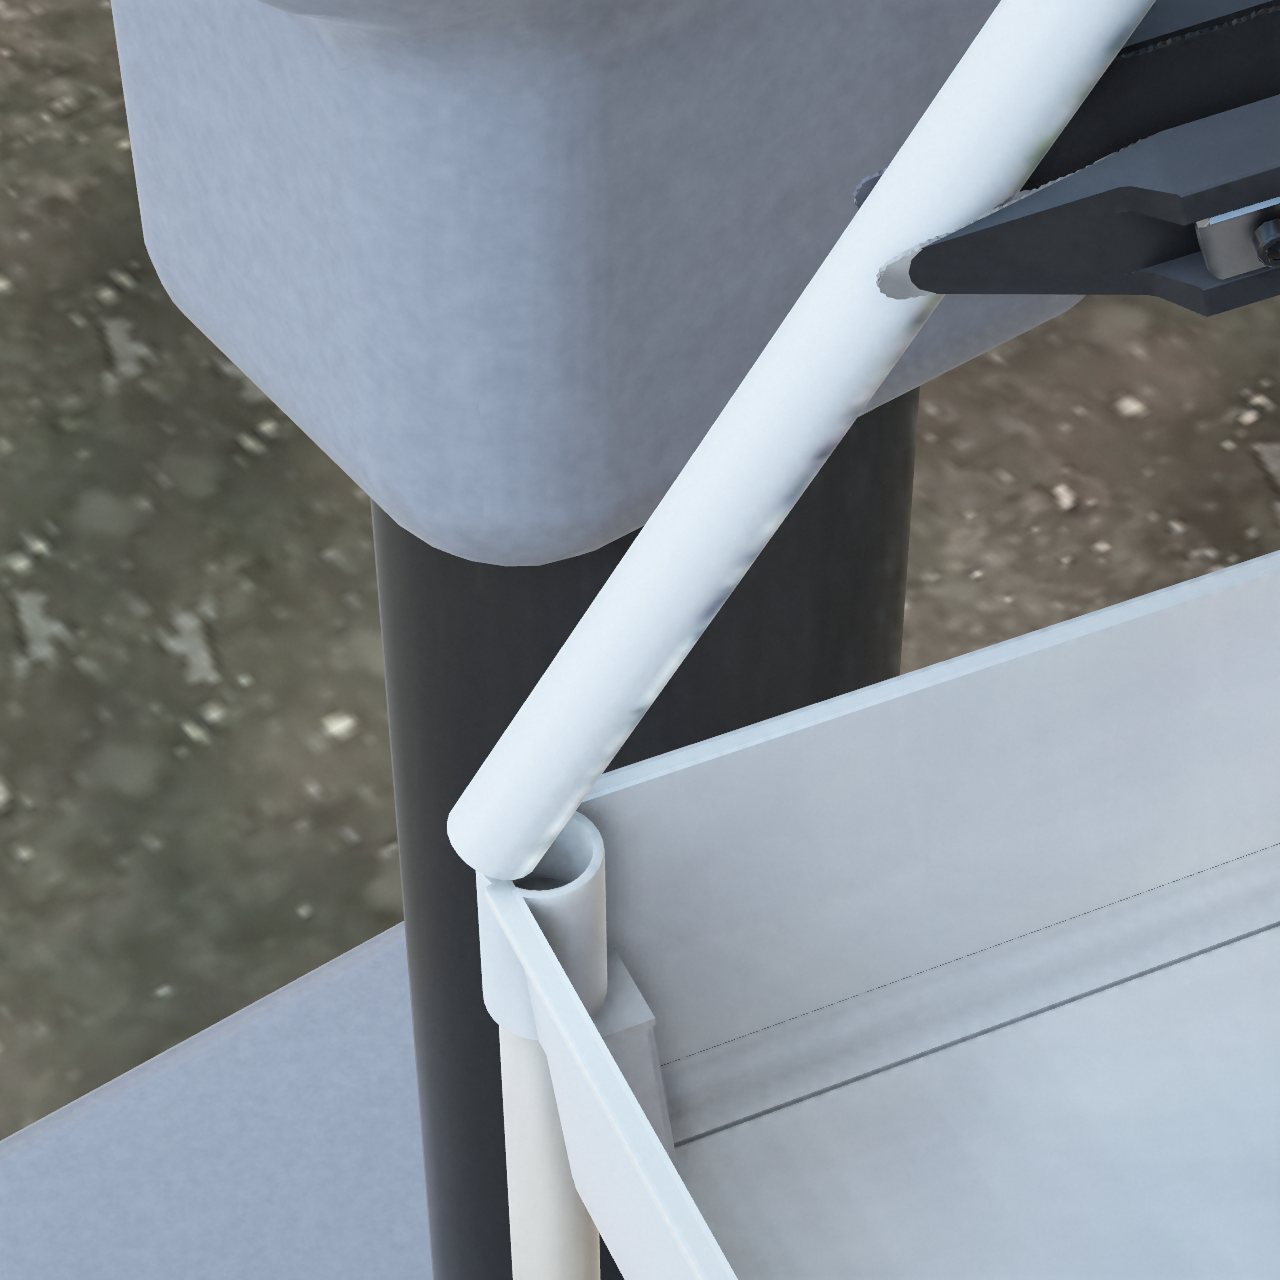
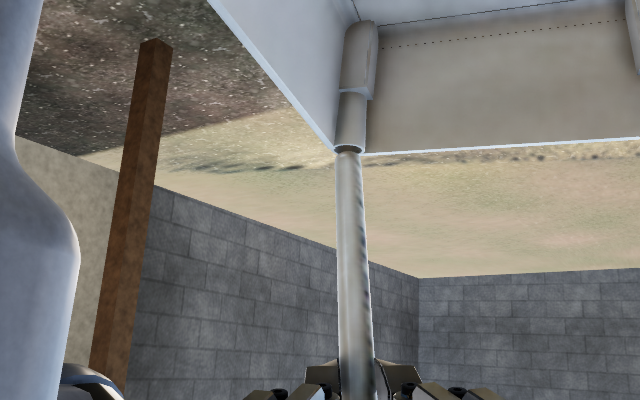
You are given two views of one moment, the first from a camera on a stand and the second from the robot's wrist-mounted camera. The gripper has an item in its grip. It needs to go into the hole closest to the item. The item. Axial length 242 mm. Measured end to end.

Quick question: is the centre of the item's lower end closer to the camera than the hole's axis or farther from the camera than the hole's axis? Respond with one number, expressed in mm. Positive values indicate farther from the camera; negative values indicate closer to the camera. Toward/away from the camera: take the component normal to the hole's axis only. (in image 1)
-0.8

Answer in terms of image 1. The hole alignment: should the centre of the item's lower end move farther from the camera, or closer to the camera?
farther

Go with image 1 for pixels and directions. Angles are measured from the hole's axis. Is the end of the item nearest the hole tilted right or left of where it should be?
left
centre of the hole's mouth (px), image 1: x=539, y=849
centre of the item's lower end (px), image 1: x=492, y=840
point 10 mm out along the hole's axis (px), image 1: x=537, y=801
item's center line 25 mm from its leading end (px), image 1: x=569, y=729
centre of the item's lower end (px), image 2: x=347, y=160
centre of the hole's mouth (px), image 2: x=347, y=150
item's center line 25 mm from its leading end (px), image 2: x=349, y=193
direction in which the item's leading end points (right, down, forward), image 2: [0.00, -0.74, 0.68]
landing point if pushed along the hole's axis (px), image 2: x=348, y=154
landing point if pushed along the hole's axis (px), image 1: x=493, y=856

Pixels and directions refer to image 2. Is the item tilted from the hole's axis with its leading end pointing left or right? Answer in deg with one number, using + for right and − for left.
-4

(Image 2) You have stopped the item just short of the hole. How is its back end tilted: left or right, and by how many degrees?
Right, 4°

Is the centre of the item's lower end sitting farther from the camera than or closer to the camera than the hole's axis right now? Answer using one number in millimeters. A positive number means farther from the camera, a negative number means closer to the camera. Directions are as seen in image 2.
6.7
